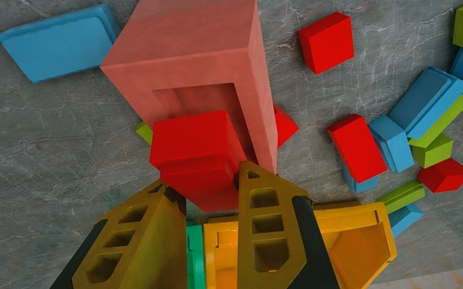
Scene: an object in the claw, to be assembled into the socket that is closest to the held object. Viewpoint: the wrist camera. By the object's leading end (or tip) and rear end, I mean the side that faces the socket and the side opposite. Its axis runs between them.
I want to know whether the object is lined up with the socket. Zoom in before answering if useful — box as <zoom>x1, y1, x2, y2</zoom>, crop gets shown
<zoom>140, 40, 340, 240</zoom>
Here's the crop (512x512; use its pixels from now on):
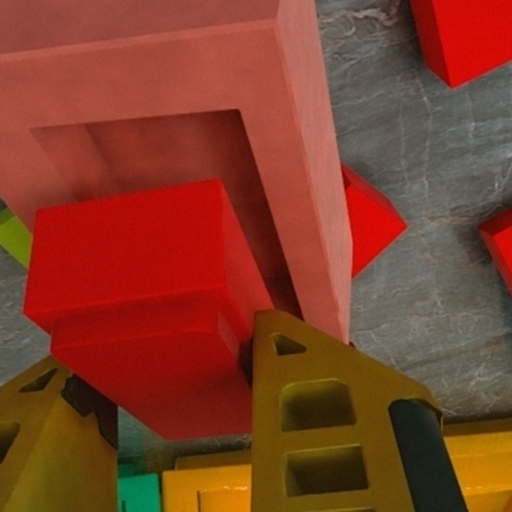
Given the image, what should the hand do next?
Tilt the object's rear end 10° left and 2° towards the camera, pivoting on its leading end. Shift the object 3.7 mm towards the camera. Then slide it straight in.
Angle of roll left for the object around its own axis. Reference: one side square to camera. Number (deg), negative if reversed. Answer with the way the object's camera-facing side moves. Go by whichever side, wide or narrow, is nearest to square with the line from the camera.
+17
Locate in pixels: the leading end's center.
x=183, y=282
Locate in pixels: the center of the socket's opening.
x=191, y=244
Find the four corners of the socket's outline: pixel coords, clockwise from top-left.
x=27, y=128, x=239, y=108, x=306, y=326, x=162, y=326
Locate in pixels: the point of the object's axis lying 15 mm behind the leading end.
x=183, y=351
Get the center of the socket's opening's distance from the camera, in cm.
13.1 cm
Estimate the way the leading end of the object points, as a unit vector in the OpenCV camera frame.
[-0.04, -0.87, 0.49]
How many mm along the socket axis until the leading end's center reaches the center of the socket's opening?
6.9 mm
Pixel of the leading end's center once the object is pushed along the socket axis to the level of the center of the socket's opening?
x=189, y=254
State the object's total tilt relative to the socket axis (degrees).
11
